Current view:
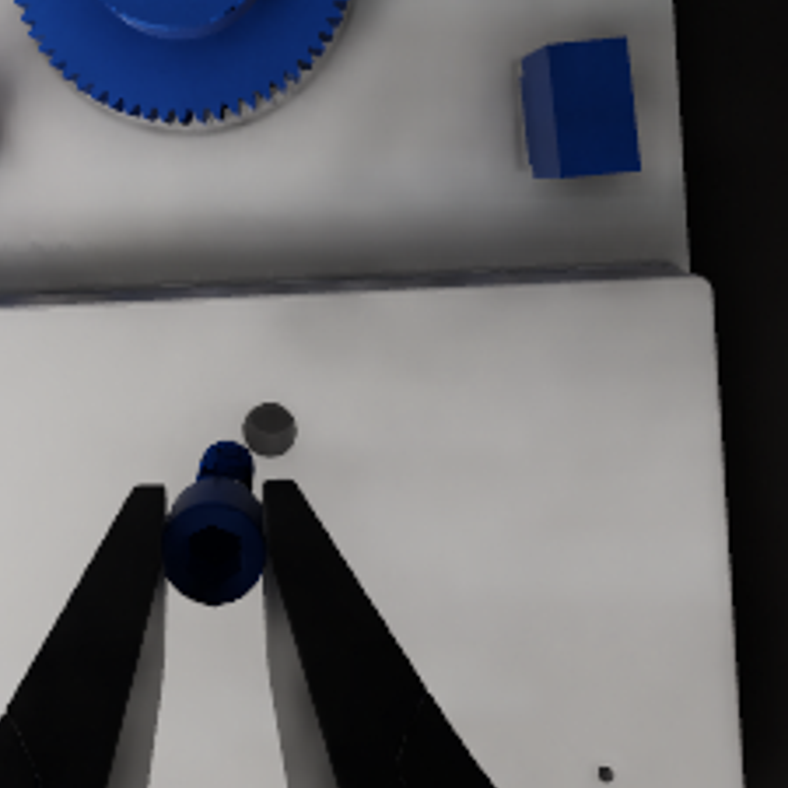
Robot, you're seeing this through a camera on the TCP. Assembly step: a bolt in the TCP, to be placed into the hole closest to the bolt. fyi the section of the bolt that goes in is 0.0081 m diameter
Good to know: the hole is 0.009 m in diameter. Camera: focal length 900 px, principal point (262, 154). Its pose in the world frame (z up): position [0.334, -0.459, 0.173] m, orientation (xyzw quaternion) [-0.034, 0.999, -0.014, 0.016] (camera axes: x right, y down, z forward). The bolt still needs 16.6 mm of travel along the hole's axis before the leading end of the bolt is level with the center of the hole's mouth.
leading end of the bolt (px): (227, 465)
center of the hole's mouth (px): (270, 429)
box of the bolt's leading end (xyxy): [199, 438, 254, 492]
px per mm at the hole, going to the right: 5.9
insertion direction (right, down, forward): [0.03, 0.03, 1.00]
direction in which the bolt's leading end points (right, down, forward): [0.02, -0.03, 1.00]
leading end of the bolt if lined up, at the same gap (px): (267, 460)
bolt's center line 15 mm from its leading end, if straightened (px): (219, 501)
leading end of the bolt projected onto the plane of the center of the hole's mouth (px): (234, 434)
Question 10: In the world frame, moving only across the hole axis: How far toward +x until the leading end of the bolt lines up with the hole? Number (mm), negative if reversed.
-6.0
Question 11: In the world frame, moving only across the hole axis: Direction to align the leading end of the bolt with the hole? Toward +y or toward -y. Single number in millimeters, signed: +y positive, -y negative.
-1.2
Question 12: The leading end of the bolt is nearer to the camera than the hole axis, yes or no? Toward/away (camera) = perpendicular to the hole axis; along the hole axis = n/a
no
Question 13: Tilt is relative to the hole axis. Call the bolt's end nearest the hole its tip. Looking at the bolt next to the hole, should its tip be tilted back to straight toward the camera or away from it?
Its tip should be tilted back away from the camera.
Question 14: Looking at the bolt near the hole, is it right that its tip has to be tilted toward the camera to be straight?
No
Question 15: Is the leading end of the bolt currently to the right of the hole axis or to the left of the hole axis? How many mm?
5.9 mm left
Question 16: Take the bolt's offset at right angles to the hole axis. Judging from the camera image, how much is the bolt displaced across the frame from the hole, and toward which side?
5.9 mm toward the left
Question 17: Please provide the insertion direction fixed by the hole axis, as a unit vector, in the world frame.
[0.00, 0.00, -1.00]
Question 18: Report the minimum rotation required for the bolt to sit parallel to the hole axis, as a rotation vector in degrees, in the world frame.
[4, 1, 0]
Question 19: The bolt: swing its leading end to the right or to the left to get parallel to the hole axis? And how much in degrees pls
1° right
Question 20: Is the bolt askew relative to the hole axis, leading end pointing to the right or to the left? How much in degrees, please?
1° left
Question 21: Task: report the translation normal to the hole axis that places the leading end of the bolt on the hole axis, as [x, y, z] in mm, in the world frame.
[-6.0, -1.2, 0.0]
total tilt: 4°
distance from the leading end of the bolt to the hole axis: 6.1 mm
